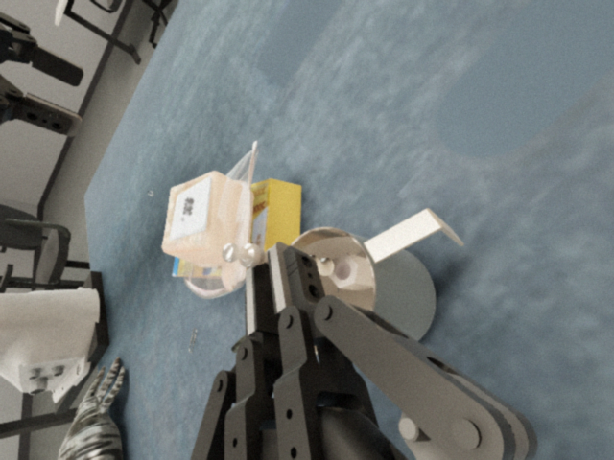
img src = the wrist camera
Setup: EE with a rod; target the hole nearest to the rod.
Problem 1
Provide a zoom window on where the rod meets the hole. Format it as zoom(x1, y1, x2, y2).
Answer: zoom(280, 230, 380, 330)
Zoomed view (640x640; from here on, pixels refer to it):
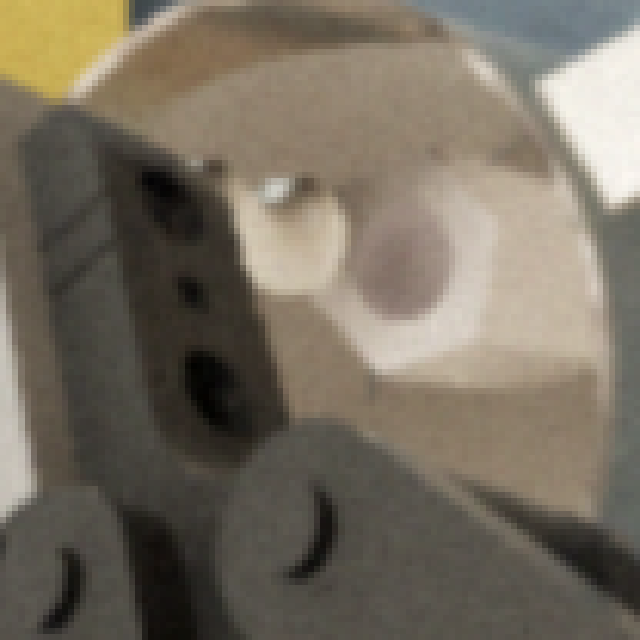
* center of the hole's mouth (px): (402, 261)
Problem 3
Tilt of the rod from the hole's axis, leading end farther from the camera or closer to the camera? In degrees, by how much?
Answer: farther, 2 degrees
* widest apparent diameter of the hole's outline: 119 px
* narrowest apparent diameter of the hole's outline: 100 px
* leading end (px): (301, 237)
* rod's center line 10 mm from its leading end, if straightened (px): (243, 226)
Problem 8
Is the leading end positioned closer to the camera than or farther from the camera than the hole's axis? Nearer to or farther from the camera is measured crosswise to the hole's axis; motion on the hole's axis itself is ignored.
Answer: farther
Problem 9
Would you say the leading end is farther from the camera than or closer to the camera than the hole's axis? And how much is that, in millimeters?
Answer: farther, 4 mm
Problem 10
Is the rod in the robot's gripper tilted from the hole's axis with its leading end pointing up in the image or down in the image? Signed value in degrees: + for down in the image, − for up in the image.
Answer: -1
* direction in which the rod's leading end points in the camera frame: [0.61, 0.18, 0.77]
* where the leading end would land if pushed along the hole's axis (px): (371, 251)
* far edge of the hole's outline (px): (353, 251)
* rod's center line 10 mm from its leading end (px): (245, 229)
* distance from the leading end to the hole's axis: 4 mm
